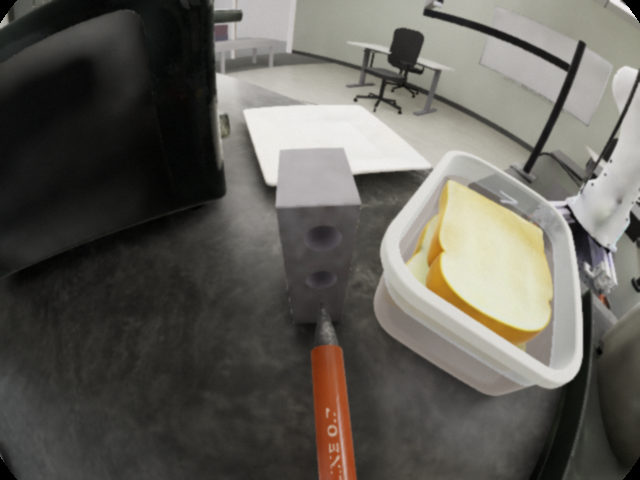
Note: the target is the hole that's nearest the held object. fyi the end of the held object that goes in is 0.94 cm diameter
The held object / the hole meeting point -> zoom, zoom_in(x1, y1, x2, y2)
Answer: zoom_in(260, 240, 400, 380)
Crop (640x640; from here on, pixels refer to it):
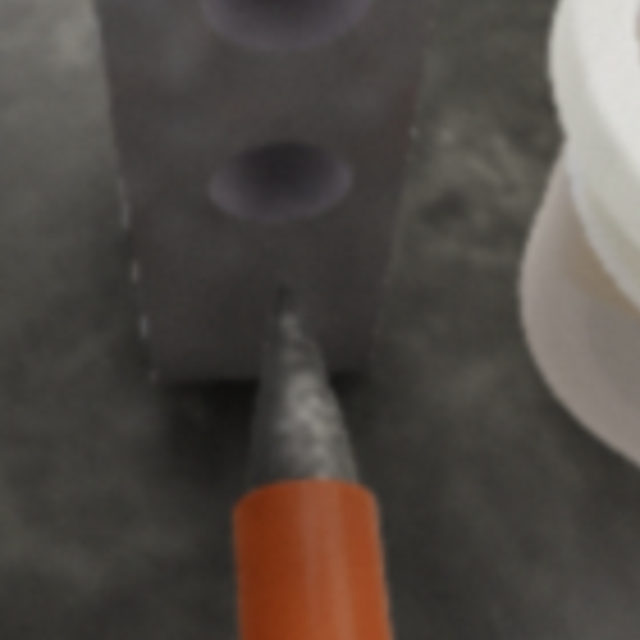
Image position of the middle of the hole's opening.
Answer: x=281, y=184
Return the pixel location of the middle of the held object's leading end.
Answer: x=285, y=286
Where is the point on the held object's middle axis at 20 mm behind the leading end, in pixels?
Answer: x=302, y=480
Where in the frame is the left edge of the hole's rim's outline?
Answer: x=209, y=191
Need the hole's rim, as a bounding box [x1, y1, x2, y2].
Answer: [209, 143, 352, 222]
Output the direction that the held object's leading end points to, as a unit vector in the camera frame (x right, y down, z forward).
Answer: [-0.07, -0.70, 0.71]
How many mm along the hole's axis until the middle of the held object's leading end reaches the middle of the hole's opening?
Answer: 11 mm
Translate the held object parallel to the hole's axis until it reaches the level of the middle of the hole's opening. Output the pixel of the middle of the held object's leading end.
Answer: x=275, y=186
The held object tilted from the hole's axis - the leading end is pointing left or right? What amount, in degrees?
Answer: 1° right
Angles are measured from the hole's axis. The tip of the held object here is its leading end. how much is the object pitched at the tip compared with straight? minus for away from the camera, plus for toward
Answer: -4°
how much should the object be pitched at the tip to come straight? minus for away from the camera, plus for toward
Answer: +4°
